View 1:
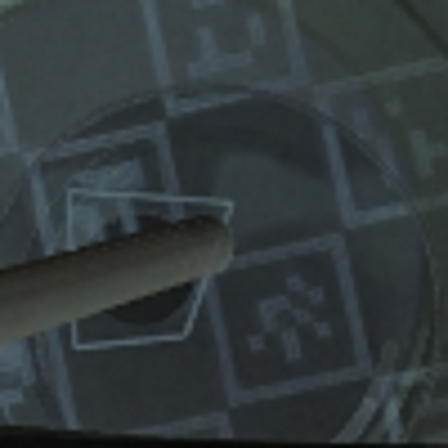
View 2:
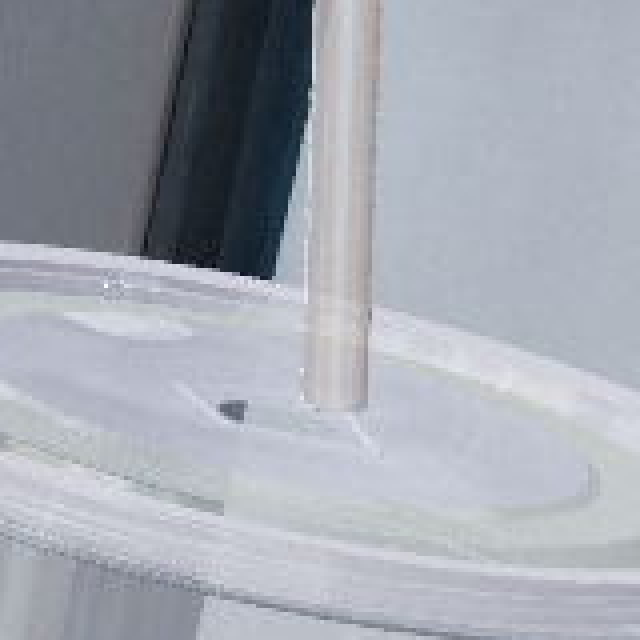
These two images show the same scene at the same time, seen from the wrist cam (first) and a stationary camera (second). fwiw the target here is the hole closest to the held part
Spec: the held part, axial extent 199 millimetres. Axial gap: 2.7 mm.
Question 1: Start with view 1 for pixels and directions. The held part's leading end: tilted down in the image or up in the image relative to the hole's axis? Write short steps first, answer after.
Leading end at (204, 244)
50 mm back along its center line: (56, 289)
If it were straight, that would be at (161, 221)
The difference has a component of 66.9 px down in the image
At about 11.95 px/mm, that's 66.9 / 11.95 = 5.6 mm
Its rear end leans asin(5.6 / 50) = 6° that way, so its leading end points up in the image
=> Up

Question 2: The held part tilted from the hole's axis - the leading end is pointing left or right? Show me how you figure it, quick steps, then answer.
Leading end at (204, 244)
50 mm back along its center line: (56, 289)
If it were straight, that would be at (161, 221)
The difference has a component of 106.3 px left
At about 11.92 px/mm, that's 106.3 / 11.92 = 8.9 mm
Its rear end leans asin(8.9 / 50) = 10° that way, so its leading end points right
=> Right
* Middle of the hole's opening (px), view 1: (140, 253)
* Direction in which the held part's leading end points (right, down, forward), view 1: [0.33, -0.11, 0.94]
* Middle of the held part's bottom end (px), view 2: (333, 407)
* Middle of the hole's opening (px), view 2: (295, 415)
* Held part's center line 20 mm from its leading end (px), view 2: (341, 178)
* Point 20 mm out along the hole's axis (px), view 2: (341, 197)
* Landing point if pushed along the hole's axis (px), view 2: (327, 437)
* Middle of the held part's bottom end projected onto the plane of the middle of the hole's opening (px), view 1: (206, 245)

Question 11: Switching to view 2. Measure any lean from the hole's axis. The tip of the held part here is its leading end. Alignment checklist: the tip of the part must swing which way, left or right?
left

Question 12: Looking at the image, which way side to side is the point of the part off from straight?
Right

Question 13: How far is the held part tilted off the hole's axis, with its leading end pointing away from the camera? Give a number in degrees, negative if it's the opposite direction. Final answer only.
-7
